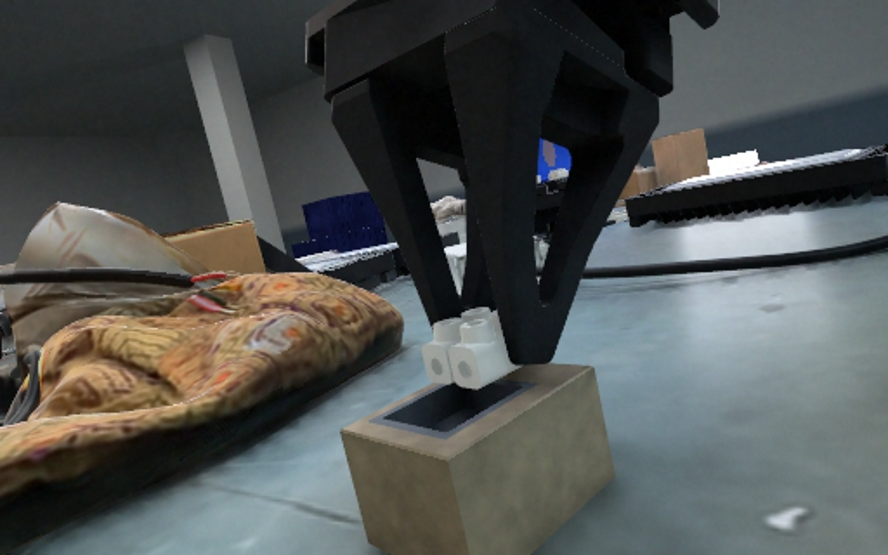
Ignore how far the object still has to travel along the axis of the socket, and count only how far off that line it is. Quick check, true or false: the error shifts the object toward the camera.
False
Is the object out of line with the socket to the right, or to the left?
right
